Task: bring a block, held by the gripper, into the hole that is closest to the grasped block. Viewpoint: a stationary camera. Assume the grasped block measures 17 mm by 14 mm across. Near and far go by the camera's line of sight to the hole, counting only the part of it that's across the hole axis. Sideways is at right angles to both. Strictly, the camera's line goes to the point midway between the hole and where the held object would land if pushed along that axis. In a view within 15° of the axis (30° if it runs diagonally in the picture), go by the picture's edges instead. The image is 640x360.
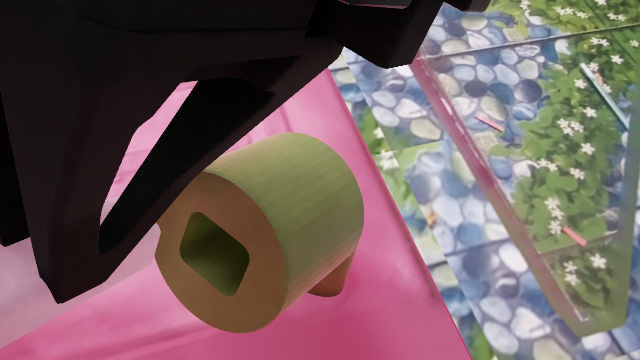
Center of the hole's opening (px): (213, 254)
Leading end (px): (137, 228)
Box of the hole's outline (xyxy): [179, 211, 249, 296]
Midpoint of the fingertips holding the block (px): (55, 274)
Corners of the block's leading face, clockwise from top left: (120, 192), (166, 226), (154, 264), (111, 231)
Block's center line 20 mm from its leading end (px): (73, 259)
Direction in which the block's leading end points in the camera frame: [0.48, -0.28, 0.83]
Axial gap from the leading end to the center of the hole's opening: 14.8 mm
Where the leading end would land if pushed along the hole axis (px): (178, 209)
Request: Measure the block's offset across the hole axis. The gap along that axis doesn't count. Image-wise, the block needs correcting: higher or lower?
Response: Lower
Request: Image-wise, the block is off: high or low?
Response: High
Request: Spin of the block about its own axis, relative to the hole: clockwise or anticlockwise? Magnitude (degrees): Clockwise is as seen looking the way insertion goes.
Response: 2 deg anticlockwise
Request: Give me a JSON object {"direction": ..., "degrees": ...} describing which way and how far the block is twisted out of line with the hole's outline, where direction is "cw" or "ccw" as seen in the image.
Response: {"direction": "ccw", "degrees": 2}
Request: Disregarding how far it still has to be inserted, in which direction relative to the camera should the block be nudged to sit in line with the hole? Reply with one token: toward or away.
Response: toward
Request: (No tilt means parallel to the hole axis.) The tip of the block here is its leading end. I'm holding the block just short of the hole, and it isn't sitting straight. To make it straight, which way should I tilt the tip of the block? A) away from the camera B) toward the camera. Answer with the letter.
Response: B
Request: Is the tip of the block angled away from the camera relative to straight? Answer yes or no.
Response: yes
